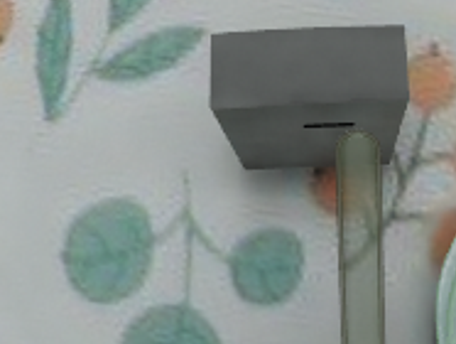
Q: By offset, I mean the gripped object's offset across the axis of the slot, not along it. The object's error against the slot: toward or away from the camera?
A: Away
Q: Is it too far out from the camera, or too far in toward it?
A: Too far out from the camera, 4.5 mm.
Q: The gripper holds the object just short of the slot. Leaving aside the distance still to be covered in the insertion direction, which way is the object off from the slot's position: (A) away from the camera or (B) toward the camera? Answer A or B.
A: A
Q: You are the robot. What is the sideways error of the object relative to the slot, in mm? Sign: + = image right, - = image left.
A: +6.5 mm
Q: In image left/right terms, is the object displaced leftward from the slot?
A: No
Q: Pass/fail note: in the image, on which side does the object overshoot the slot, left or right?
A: Right
